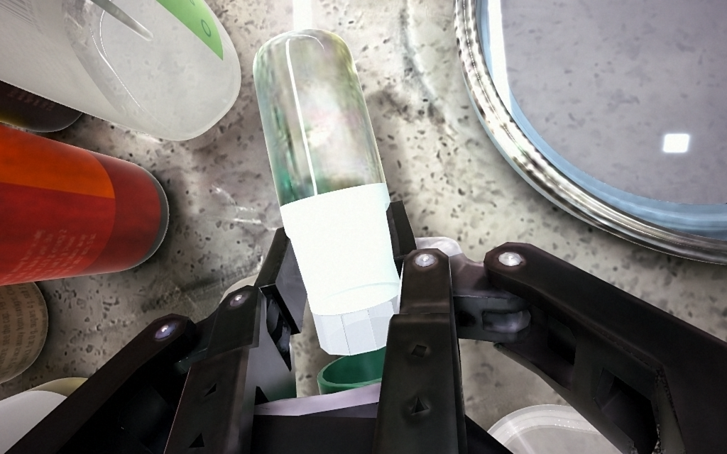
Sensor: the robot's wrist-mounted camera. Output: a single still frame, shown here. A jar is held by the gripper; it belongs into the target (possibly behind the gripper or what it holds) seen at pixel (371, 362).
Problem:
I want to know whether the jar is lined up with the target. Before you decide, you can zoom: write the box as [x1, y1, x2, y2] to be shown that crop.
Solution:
[200, 10, 640, 450]
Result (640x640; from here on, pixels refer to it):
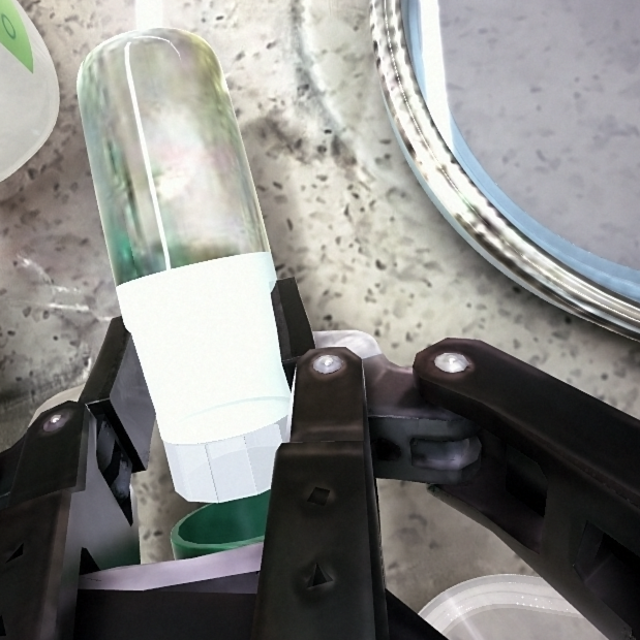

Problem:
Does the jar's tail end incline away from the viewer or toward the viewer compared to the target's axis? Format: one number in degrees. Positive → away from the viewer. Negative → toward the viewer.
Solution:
-8.6

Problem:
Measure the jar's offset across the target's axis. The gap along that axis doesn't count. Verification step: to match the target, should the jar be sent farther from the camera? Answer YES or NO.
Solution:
NO

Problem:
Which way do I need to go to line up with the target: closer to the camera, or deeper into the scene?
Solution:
Closer to the camera.

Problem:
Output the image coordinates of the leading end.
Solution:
x=241, y=469

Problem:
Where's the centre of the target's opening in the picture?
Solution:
x=249, y=513

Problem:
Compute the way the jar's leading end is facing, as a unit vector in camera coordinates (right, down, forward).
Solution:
[0.23, 0.97, 0.04]

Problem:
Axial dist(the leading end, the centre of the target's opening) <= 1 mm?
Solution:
No

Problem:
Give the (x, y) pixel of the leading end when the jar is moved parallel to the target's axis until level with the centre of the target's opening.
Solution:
x=250, y=508

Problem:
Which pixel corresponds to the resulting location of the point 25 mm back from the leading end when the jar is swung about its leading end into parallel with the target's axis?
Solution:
x=219, y=379
